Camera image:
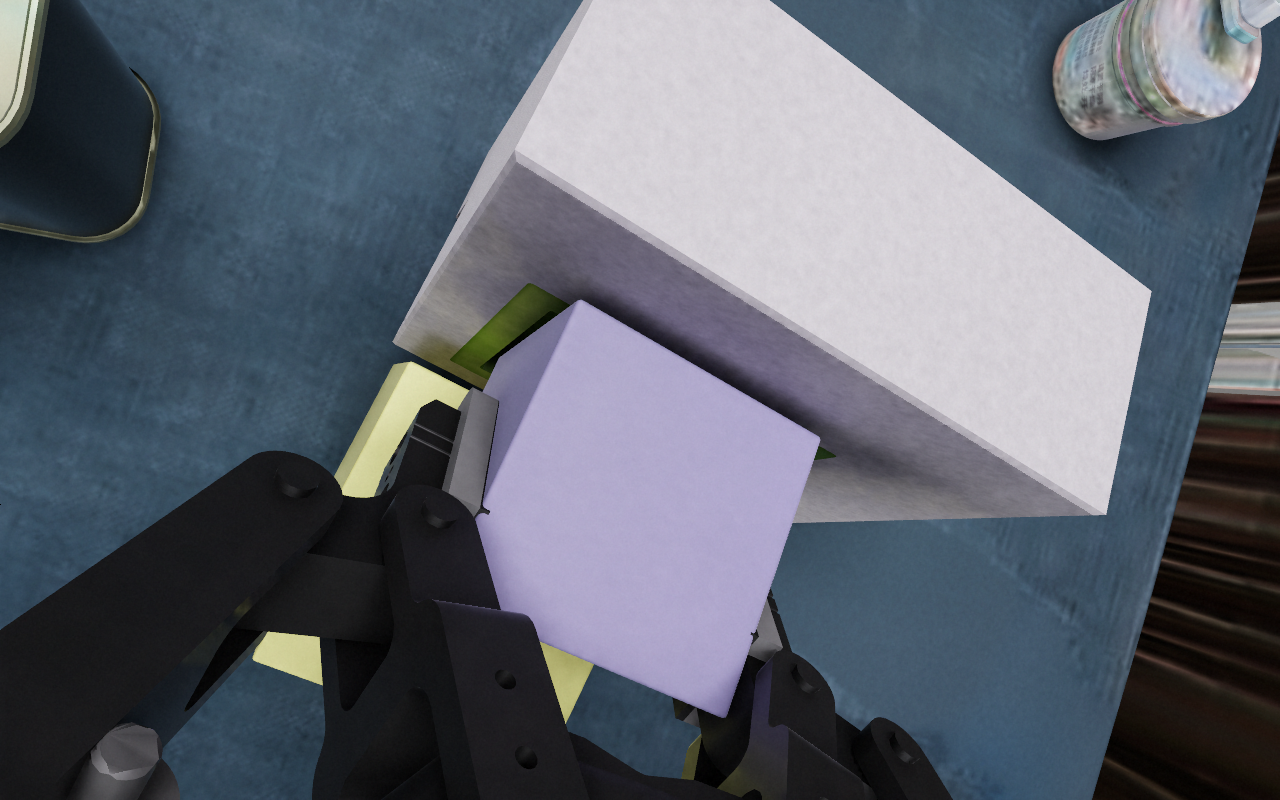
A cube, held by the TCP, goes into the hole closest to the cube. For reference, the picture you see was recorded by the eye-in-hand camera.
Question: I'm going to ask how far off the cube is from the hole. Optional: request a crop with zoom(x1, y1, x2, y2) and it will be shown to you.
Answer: zoom(230, 40, 990, 800)
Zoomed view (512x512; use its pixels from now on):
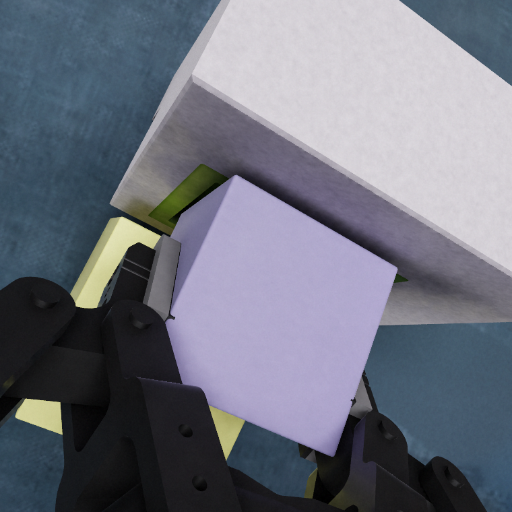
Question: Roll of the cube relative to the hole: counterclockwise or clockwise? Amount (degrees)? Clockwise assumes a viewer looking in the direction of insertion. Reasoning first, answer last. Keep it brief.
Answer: Across its leading end, its midline runs from (204, 196) to (349, 275)
Matched to the hole, that would run from (204, 196) to (349, 275)
So it's rolled about 0°
Answer: 0°
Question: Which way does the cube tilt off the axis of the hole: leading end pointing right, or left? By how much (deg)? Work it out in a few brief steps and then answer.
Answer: Leading end at (280, 237)
50 mm back along its center line: (210, 405)
If it were straight, that would be at (211, 405)
The difference has a component of 1.1 px left
At about 3.83 px/mm, that's 1.1 / 3.83 = 0.3 mm
Its rear end leans asin(0.3 / 50) = 0° that way
Answer: 0°
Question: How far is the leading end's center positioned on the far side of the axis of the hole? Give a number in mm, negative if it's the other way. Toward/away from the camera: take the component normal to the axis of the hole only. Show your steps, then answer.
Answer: Leading end at (280, 237), hole at (263, 244)
Gap along the axis ≈ 2.5 mm
Pushed straight in, it lands at (283, 230)
Its miss has a component of 20.7 px towards the camera
Scale that way ≈ 1.03 px/mm
Offset = 20.7 / 1.03 = 20.1 mm
Answer: -20.1
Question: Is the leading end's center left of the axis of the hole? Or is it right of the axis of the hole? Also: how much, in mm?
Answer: 3.9 mm right
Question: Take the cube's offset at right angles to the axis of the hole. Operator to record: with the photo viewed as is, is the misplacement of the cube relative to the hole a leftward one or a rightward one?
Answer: Rightward
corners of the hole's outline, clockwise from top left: (167, 220), (216, 181), (379, 273), (296, 287)
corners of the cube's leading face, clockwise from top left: (181, 212), (235, 173), (399, 267), (310, 281)
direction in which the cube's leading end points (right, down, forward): [0.37, -0.88, 0.30]
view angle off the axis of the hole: 73°
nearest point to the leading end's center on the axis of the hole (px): (260, 251)
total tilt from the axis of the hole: 1°
